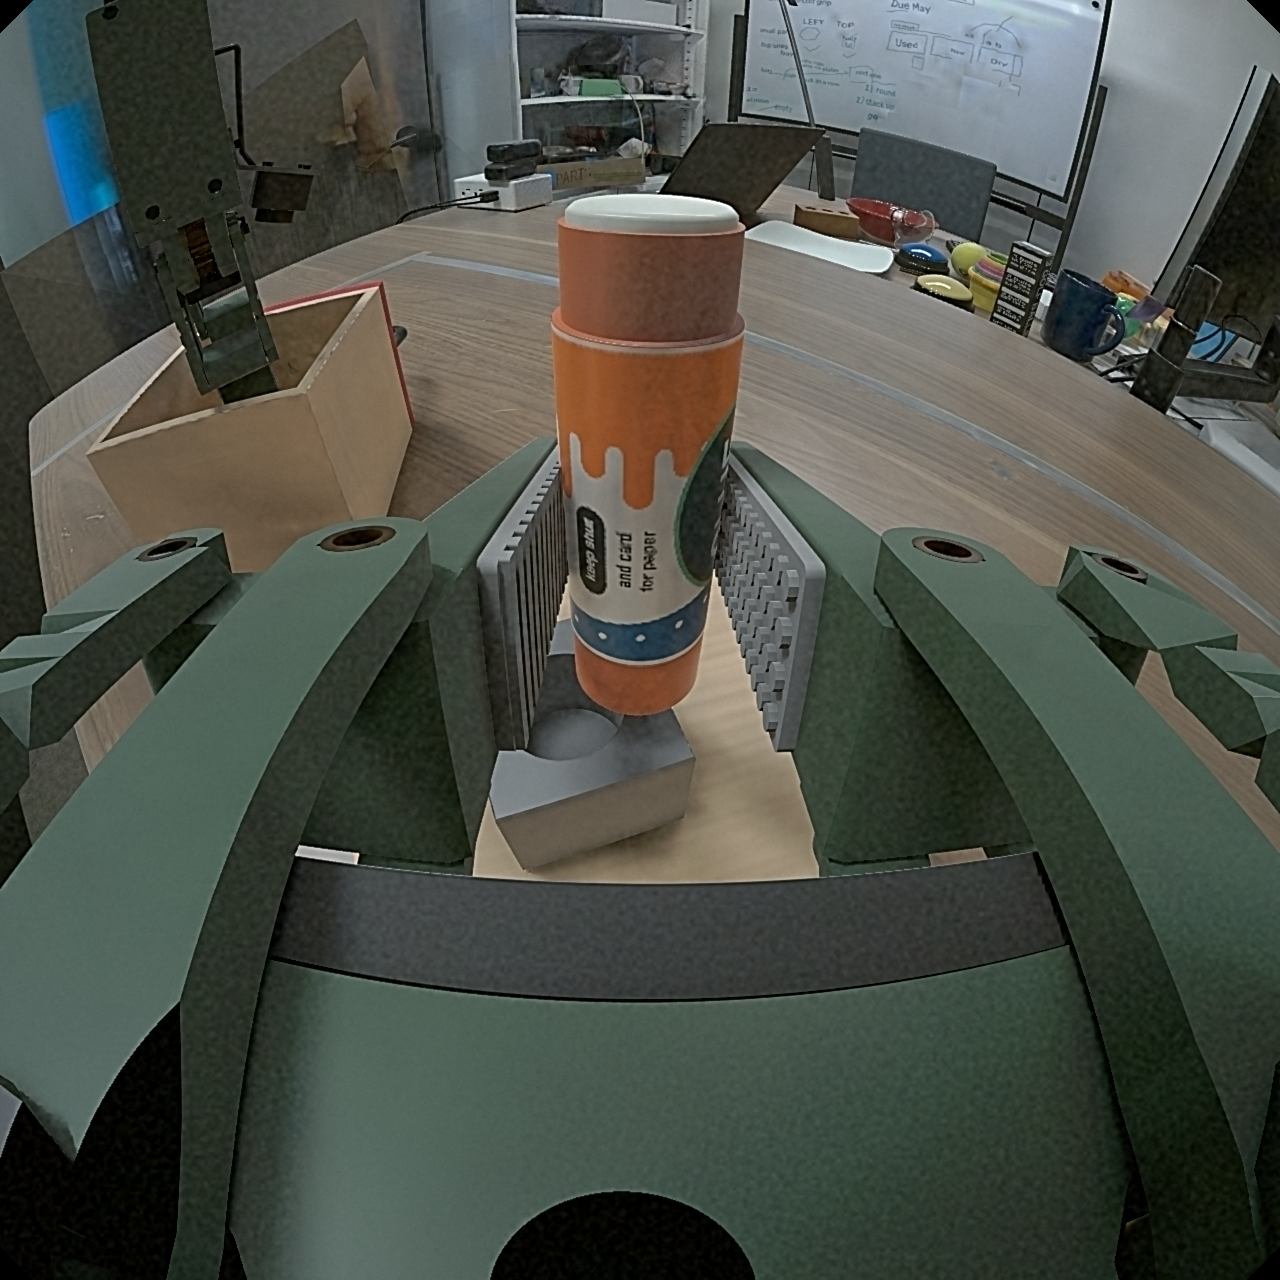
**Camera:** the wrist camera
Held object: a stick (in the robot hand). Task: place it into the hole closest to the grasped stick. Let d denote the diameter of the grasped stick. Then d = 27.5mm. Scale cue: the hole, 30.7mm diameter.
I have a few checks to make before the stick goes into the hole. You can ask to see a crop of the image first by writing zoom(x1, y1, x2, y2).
zoom(180, 150, 970, 940)
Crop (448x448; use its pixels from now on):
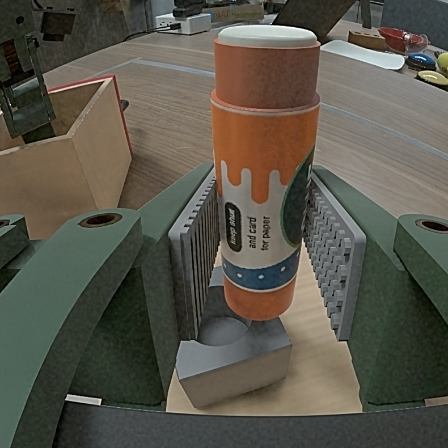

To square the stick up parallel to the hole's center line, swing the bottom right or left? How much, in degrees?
1 degree right

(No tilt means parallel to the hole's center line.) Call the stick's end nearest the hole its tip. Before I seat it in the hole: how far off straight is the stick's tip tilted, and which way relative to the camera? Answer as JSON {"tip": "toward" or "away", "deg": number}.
{"tip": "toward", "deg": 4}

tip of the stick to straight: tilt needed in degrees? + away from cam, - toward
+4°

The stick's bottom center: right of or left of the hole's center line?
right

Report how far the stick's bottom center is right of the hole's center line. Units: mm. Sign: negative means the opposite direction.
18
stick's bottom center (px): (259, 292)
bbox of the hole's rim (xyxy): [181, 285, 252, 346]
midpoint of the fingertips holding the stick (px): (261, 197)
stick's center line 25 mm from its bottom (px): (260, 246)
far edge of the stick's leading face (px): (255, 267)
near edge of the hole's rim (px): (218, 346)
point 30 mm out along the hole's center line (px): (209, 269)
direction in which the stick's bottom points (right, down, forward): [-0.02, 0.66, 0.75]
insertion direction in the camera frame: [-0.01, 0.61, 0.79]
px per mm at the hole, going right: 2.3
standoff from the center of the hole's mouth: 14 mm
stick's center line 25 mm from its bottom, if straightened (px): (259, 249)
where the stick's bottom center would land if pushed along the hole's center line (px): (258, 311)
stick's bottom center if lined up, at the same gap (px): (213, 295)
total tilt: 4 degrees
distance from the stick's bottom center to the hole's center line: 18 mm
